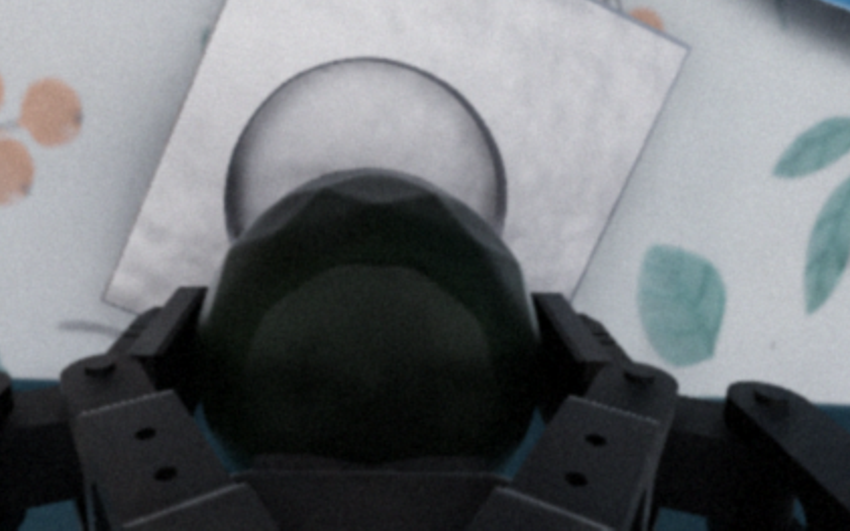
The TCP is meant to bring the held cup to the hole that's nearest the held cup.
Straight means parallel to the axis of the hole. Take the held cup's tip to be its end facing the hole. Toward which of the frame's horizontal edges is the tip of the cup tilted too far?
Toward the bottom edge
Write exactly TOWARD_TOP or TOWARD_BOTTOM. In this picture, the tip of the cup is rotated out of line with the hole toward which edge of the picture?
TOWARD_BOTTOM
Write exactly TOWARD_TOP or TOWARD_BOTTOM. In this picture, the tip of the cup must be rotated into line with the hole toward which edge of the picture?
TOWARD_TOP
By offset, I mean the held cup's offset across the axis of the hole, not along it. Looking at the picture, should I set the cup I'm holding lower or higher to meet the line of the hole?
higher
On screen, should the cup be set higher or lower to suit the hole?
higher
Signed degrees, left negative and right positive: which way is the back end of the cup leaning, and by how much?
-4°
